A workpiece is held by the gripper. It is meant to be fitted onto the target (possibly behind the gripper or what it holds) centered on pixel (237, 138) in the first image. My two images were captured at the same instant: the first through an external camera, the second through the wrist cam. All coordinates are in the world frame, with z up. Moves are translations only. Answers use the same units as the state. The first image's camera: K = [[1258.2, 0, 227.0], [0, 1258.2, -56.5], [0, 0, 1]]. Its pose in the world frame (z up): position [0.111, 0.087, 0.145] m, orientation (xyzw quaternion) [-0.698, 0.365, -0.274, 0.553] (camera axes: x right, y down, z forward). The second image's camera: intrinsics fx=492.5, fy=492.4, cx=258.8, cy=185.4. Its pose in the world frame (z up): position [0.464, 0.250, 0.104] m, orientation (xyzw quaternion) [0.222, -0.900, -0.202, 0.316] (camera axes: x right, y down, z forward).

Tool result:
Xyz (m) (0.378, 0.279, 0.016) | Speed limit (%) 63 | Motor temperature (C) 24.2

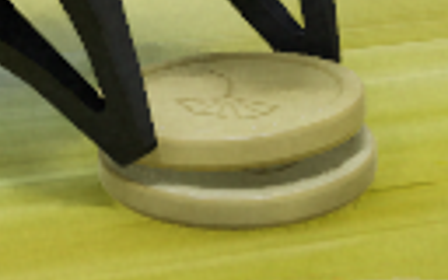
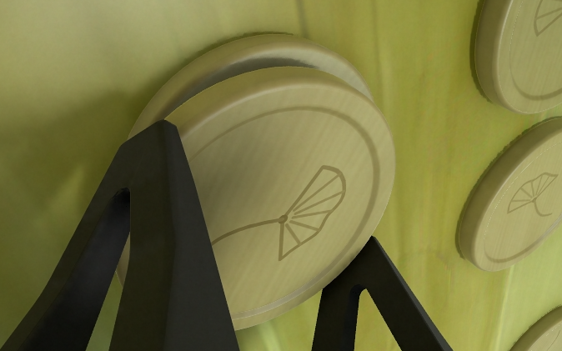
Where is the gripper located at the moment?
(0.378, 0.279, 0.016)
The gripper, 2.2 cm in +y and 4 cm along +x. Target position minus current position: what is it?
(0.040, 0.022, 0.000)
